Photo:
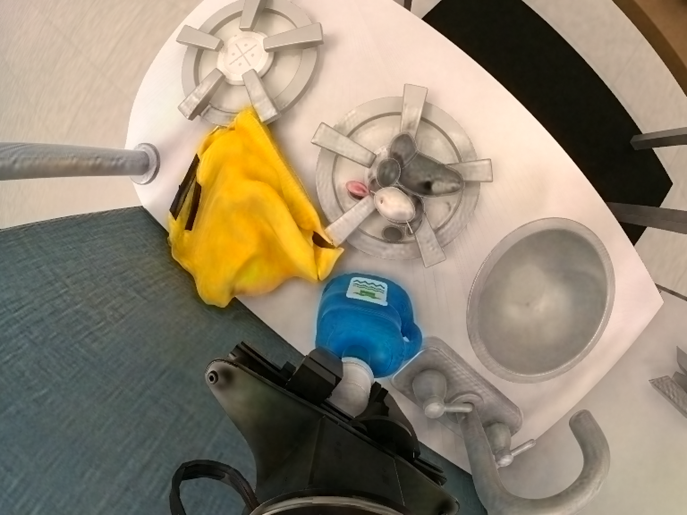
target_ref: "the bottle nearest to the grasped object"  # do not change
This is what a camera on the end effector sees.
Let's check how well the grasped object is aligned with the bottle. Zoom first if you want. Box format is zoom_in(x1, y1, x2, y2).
zoom_in(290, 320, 390, 420)
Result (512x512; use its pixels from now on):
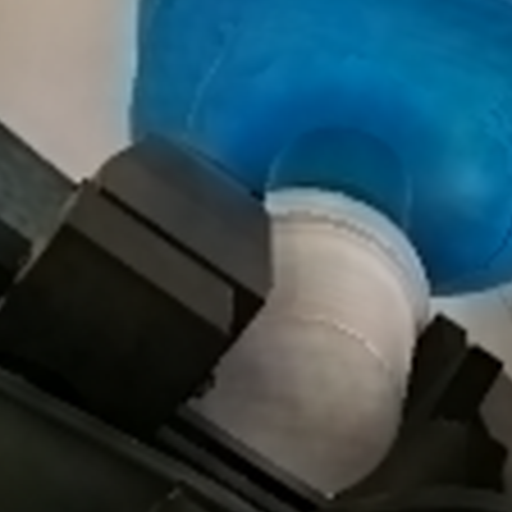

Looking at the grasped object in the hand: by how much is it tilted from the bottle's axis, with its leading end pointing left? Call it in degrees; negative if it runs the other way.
2

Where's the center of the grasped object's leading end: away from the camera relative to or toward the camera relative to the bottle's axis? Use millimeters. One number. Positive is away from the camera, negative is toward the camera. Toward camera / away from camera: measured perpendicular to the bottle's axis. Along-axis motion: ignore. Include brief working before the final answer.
Leading end at (303, 301), bottle at (330, 245)
Gap along the axis ≈ 6.9 mm
Pushed straight on, it lands at (310, 266)
Its miss has a component of 24.9 px away from the camera
Scale that way ≈ 8.23 px/mm
Offset = 24.9 / 8.23 = 3.0 mm
So: 3.0

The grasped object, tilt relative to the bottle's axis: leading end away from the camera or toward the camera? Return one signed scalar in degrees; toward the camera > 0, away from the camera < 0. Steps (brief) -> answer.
Leading end at (303, 301)
20 mm back along its center line: (293, 391)
If it were straight, that would be at (280, 417)
The difference has a component of 26.2 px toward the camera
At about 8.87 px/mm, that's 26.2 / 8.87 = 3.0 mm
Its back end leans asin(3.0 / 20) = 9° that way, so its leading end points away from the camera
So: -9
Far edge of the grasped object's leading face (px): (283, 408)
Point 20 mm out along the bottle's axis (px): (311, 352)
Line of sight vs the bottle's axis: 31 degrees
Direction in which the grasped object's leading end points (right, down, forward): [0.06, -0.05, 1.00]
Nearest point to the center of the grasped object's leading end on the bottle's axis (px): (324, 279)
